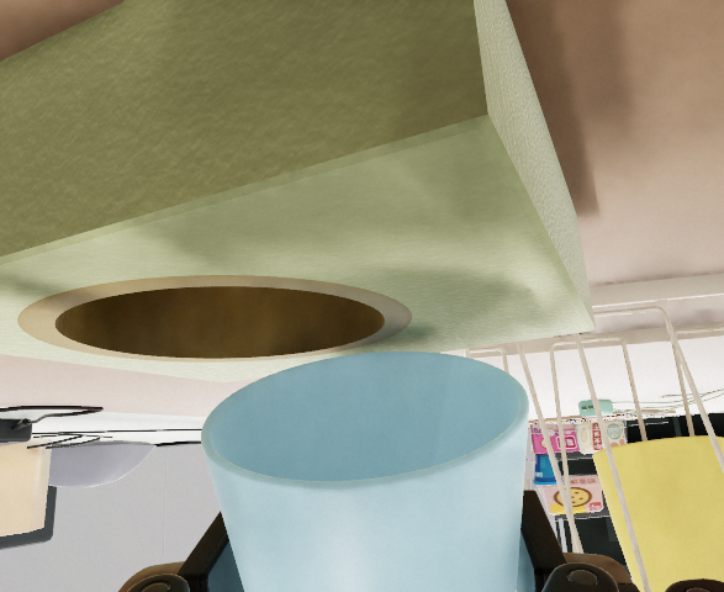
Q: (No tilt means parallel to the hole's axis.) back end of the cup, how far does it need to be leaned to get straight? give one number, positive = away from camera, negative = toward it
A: -27°
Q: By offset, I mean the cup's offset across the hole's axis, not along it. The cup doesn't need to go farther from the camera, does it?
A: Yes, it does.
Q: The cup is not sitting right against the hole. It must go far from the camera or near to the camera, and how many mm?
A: Far from the camera, by 8.0 mm.
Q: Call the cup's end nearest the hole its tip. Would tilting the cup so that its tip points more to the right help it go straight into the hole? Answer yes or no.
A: yes
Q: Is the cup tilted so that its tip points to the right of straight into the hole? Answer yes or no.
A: no
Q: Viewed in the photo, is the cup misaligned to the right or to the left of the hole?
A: Right
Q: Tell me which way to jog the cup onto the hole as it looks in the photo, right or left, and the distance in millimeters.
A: Left, 31.0 millimeters
